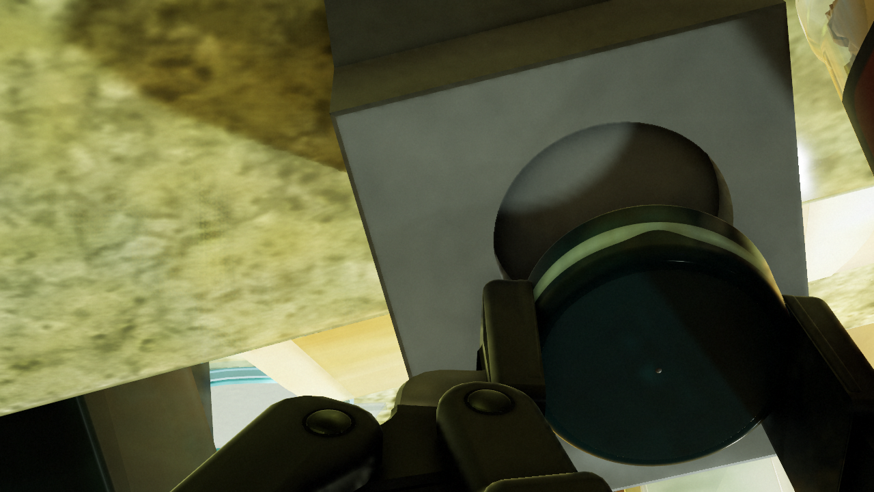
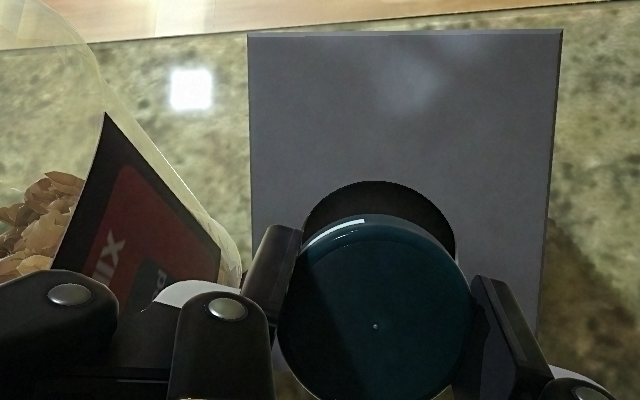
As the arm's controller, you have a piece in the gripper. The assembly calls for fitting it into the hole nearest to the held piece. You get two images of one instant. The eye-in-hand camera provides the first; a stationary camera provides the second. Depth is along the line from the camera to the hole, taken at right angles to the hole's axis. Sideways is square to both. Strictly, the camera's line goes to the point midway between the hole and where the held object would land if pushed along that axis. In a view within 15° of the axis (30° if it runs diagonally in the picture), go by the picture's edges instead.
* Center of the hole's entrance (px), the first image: [613, 235]
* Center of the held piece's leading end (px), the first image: [646, 314]
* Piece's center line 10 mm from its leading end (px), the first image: [654, 352]
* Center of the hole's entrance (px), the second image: [375, 260]
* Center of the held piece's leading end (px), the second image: [371, 302]
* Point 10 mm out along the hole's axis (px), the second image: [373, 272]
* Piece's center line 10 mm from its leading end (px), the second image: [374, 318]
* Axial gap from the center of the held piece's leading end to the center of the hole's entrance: 29 mm
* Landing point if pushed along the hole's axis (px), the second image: [377, 262]
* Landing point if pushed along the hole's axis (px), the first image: [610, 233]
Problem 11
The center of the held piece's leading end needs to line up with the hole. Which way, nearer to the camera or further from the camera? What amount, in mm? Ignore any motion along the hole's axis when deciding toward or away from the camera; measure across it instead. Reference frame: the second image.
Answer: 1 mm nearer
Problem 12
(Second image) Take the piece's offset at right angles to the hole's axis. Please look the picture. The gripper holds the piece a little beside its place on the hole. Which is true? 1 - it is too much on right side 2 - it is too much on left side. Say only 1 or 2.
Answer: 1
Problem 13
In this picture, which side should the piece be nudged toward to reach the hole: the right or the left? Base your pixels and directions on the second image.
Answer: It should be nudged toward the left.
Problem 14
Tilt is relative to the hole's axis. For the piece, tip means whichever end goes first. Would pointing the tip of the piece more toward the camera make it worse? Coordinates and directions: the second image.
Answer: No
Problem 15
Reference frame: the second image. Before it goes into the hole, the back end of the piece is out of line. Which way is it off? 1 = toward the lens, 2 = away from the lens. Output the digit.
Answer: 1
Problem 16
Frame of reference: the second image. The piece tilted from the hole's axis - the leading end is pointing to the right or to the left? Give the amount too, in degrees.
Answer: 6.0 degrees left
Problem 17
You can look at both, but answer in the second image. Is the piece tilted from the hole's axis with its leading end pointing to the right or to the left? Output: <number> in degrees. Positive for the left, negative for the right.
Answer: +6.0
